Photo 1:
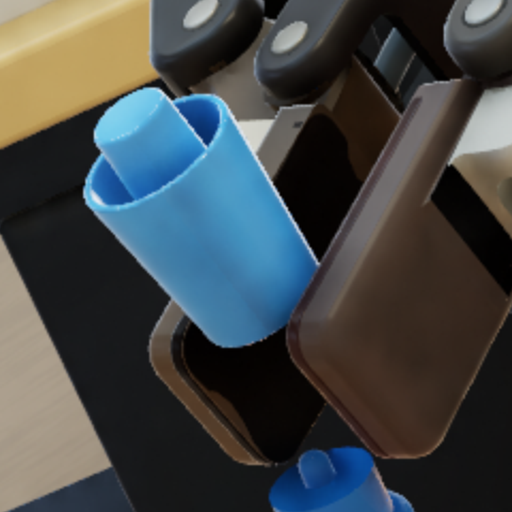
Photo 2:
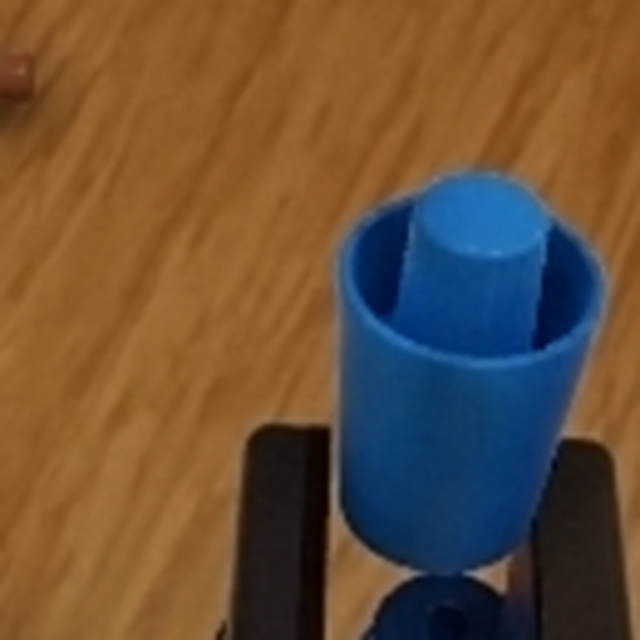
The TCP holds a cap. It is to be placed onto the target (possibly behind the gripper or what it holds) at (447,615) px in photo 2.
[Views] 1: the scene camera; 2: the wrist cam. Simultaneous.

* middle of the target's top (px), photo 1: [309, 454]
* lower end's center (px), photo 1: [264, 301]
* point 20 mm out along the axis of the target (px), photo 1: [242, 303]
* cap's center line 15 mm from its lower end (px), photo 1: [190, 200]
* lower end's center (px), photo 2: [435, 503]
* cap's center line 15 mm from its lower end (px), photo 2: [459, 352]
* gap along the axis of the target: 19 mm
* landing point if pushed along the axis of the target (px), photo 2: [425, 630]
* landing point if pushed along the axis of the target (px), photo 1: [329, 446]
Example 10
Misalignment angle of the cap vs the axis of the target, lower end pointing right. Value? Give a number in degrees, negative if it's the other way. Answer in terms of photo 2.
-3
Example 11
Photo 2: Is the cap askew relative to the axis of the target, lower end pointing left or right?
left
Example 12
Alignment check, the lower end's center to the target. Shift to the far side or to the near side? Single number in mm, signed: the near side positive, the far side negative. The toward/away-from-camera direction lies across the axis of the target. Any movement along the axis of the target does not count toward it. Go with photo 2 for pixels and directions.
-2
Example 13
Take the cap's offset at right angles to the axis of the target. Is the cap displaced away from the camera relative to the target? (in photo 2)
No
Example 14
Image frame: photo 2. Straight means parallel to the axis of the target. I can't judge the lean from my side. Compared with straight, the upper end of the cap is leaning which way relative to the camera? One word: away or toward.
away
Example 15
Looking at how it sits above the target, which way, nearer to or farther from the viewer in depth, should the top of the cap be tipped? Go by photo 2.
Toward the viewer
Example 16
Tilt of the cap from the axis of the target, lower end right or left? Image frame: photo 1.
right
